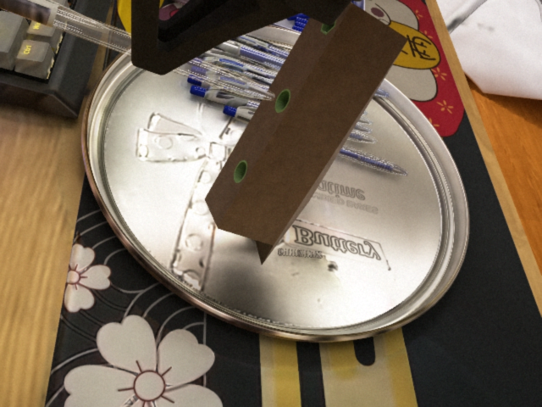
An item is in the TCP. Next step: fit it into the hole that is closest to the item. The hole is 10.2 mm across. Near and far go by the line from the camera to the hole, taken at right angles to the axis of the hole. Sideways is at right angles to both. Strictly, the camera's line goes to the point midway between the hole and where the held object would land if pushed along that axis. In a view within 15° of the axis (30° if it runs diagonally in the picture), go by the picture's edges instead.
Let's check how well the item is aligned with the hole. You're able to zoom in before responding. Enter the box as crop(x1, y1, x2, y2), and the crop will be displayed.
crop(200, 30, 310, 140)
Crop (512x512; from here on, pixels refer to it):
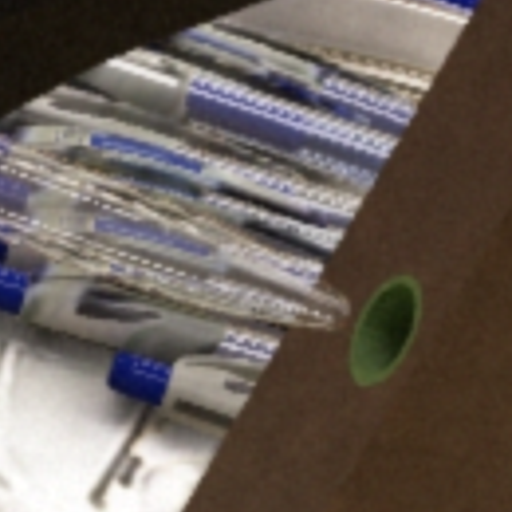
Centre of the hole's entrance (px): (384, 330)
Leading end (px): (340, 313)
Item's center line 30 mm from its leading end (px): (79, 217)
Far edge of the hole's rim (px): (363, 319)
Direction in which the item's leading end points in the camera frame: [0.83, 0.21, 0.51]
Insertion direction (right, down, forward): [0.80, 0.28, 0.53]
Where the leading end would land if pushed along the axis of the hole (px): (393, 339)

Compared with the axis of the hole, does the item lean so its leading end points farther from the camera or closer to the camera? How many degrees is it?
Closer, 1°

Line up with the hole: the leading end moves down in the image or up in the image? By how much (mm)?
0 mm
